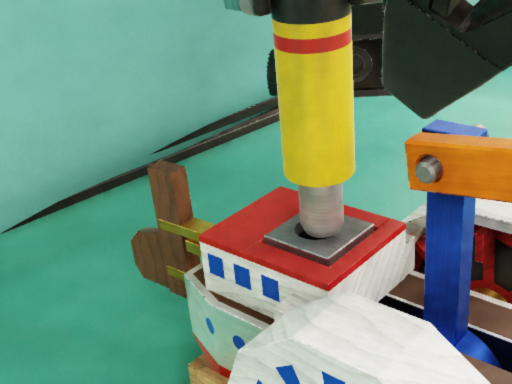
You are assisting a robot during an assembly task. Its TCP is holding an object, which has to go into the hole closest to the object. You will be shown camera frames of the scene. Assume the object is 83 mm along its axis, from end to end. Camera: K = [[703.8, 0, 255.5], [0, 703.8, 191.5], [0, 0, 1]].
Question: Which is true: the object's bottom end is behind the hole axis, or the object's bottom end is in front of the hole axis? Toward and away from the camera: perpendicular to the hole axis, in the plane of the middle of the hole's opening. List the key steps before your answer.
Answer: Lower end at x=322, y=228, hole at x=316, y=228
Gap along the axis ≈ 1.3 mm
Pushed straight in, it lands at x=322, y=231
Its miss has a component of 3.6 px toward the viewer
Scale that way ≈ 1.51 px/mm
Offset = 3.6 / 1.51 = 2.4 mm
Answer: In front
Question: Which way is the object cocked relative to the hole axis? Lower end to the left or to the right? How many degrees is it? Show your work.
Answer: Lower end at x=322, y=228
50 mm back along its center line: x=314, y=81
If it were straight, that would be at x=314, y=79
The difference has a component of 0.1 px to the left
At about 3.45 px/mm, that's 0.1 / 3.45 = 0.0 mm
Its top leans asin(0.0 / 50) = 0° that way
Answer: 0°
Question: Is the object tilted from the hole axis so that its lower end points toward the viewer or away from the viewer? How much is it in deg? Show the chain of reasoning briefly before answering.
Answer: Lower end at x=322, y=228
50 mm back along its center line: x=314, y=81
If it were straight, that would be at x=314, y=79
The difference has a component of 2.3 px toward the viewer
At about 1.04 px/mm, that's 2.3 / 1.04 = 2.2 mm
Its top leans asin(2.2 / 50) = 3° that way, so its lower end points away from the viewer
Answer: Away, 3°
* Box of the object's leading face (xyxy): [302, 218, 342, 239]
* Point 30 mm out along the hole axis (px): x=312, y=144
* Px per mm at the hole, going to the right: 3.1
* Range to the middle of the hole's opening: 23.2 cm
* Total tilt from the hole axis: 3°
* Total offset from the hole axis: 3.0 mm
